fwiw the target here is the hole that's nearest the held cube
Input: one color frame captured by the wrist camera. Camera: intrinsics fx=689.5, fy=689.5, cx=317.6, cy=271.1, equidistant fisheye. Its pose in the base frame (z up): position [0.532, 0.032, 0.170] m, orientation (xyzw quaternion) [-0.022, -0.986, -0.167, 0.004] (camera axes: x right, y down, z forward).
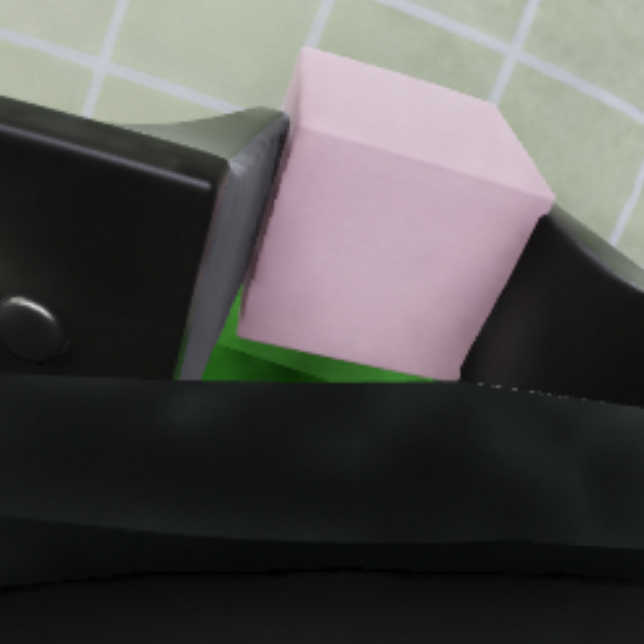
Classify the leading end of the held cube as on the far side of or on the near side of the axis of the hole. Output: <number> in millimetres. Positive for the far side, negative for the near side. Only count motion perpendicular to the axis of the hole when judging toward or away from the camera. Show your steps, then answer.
Leading end at (344, 295), hole at (275, 409)
Gap along the axis ≈ 23.9 mm
Pushed straight in, it lands at (296, 410)
Its miss has a component of 7.3 px to the far side
Scale that way ≈ 2.7 px/mm
Offset = 7.3 / 2.7 = 2.7 mm
=> 2.7

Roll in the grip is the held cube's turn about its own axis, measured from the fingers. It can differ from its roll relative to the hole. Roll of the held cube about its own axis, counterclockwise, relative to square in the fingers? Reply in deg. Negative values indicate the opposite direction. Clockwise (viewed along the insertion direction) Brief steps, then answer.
Across its leading end, its midline runs from (243, 271) to (440, 317)
Square in the fingers, that would run from (244, 265) to (441, 324)
So it's rolled about 6° counterclockwise
=> 6

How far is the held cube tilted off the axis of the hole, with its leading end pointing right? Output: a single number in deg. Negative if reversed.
1

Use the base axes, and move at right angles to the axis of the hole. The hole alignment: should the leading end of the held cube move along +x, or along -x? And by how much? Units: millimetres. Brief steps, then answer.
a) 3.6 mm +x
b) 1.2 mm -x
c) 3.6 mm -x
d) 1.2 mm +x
Move right ≈ -3.5 mm, along [-0.90, 0.39, 0.17]
Move to the far side ≈ -2.7 mm, along [-0.16, 0.07, -0.99]
x: -3.5 × -0.9 + -2.7 × -0.16 = 3.6 mm
=> a

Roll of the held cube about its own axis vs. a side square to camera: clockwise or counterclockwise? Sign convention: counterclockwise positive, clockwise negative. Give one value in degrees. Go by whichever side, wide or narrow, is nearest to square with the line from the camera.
15

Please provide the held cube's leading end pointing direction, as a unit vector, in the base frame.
[0.32, 0.91, -0.25]

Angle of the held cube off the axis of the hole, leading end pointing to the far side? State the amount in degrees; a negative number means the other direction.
15

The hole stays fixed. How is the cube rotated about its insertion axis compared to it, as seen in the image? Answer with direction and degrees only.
counterclockwise 5 degrees

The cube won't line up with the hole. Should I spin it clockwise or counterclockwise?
Spin it 5° clockwise.

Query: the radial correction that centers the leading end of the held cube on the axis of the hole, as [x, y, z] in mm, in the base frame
[3.6, -1.6, 2.1]
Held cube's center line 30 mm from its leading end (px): (406, 137)
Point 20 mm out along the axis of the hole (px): (314, 312)
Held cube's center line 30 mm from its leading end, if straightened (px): (414, 129)
